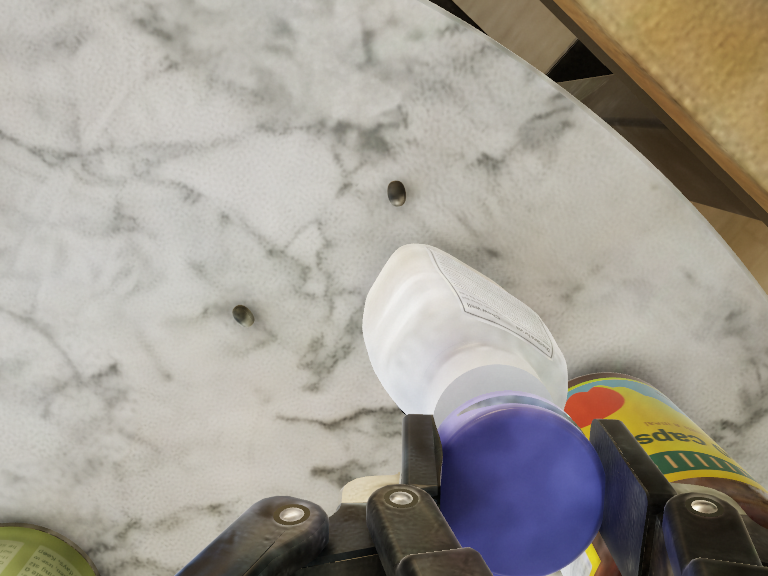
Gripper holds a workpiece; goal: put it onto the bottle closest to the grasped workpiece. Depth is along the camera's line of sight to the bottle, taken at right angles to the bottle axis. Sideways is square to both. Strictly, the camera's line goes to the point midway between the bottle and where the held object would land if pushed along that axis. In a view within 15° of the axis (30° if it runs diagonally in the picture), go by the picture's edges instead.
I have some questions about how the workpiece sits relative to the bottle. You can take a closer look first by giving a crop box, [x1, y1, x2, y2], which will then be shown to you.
[290, 226, 640, 576]
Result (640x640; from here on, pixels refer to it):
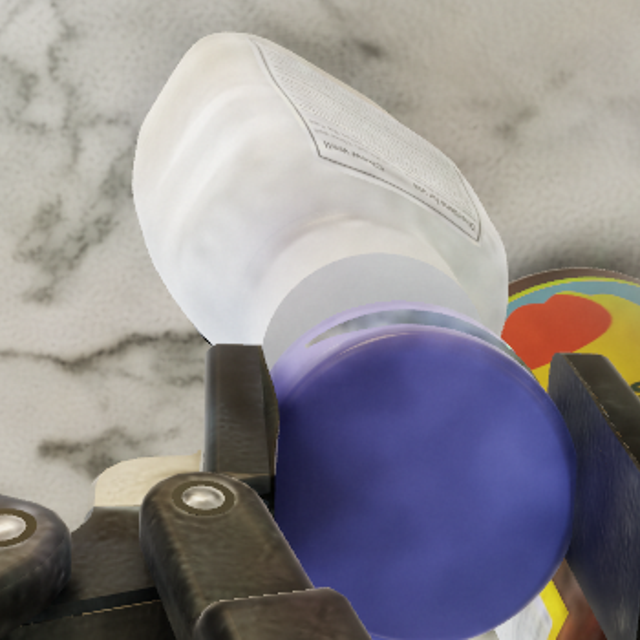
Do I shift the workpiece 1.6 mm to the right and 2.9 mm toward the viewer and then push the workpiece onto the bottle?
No. That move goes the wrong way. Tilt the workpiece's tail end 7° away from the viewer, pivoting on its leading end. Move the workpiece 1.6 mm to the right and 2.9 mm away from the viewer. Then guide it straight on.
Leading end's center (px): (398, 449)
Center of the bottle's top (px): (374, 361)
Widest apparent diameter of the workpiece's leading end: 304 px
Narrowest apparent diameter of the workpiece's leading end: 294 px
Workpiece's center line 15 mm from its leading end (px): (419, 498)
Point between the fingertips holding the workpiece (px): (398, 413)
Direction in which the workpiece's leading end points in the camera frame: [0.01, -0.12, 0.99]
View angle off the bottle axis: 27°
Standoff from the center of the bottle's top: 31.1 mm
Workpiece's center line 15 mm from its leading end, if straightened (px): (424, 512)
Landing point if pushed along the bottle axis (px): (358, 349)
